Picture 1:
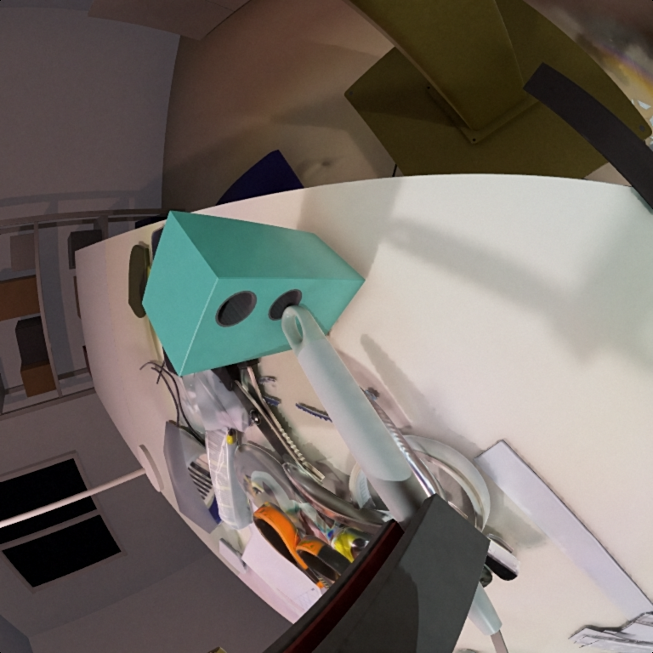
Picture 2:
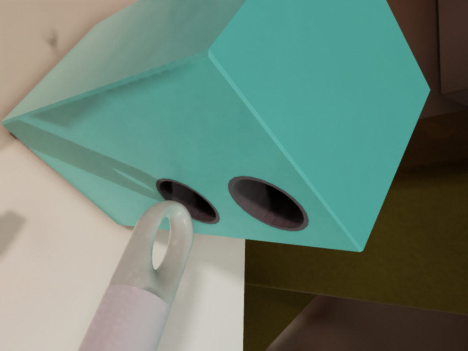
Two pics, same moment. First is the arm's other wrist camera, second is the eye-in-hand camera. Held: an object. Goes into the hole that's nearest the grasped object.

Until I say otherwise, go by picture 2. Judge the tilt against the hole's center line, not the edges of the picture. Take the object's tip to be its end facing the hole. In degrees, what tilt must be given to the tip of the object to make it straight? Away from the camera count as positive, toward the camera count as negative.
-14°

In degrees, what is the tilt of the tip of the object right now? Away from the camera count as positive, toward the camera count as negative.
+14°

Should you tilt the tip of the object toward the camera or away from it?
toward

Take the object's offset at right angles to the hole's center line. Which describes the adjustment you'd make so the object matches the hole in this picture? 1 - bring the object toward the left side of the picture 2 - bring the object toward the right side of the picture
2

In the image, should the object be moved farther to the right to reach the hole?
Yes

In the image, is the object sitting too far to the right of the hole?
No

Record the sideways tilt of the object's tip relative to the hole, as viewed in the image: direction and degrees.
Left, 10°

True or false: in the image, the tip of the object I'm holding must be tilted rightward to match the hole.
True
